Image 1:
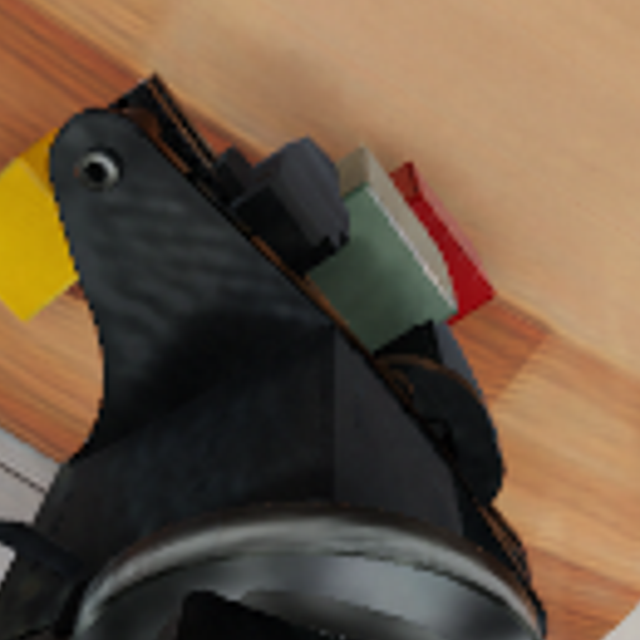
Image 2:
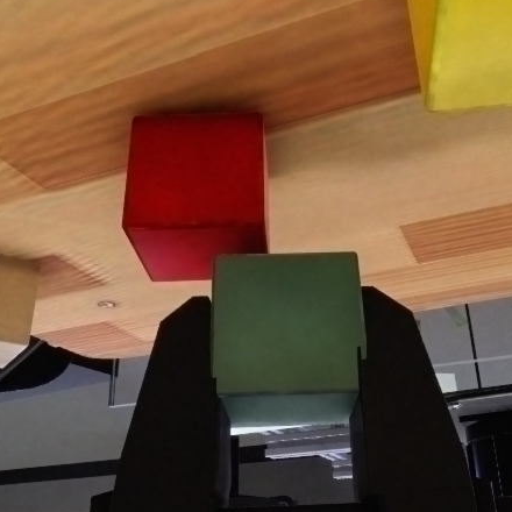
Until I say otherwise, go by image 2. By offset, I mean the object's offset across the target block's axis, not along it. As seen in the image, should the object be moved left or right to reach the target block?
Left
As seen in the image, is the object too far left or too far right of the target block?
Too far right
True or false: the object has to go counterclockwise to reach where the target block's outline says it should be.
True.
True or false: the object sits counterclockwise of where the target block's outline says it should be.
False.
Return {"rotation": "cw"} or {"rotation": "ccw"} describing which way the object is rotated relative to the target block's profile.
{"rotation": "cw"}
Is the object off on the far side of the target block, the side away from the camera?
No
